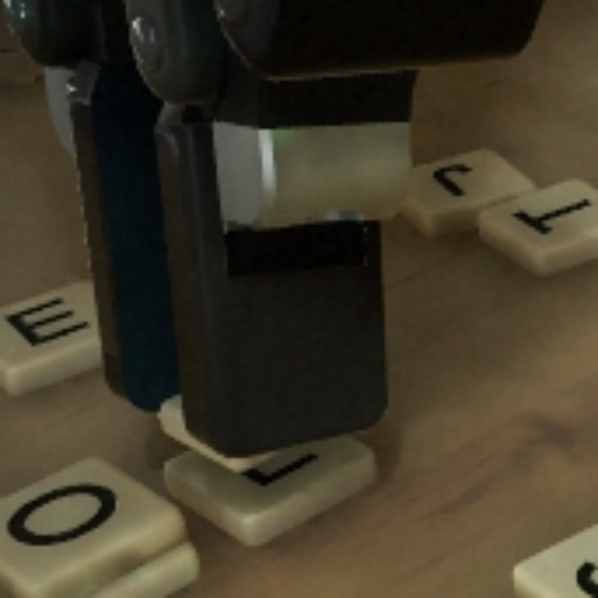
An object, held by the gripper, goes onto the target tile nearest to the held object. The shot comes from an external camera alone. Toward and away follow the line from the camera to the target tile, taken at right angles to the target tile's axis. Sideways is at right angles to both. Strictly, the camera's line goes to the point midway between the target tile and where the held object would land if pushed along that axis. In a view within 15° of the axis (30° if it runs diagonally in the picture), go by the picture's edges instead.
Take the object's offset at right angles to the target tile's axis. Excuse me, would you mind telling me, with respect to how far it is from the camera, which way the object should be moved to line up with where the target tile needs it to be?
Farther from the camera
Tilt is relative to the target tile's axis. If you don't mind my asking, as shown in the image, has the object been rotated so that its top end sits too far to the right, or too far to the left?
Its top end sits 5° too far to the left.
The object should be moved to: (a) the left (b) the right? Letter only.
a
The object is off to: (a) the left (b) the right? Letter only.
b
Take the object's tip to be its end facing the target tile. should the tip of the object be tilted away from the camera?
yes
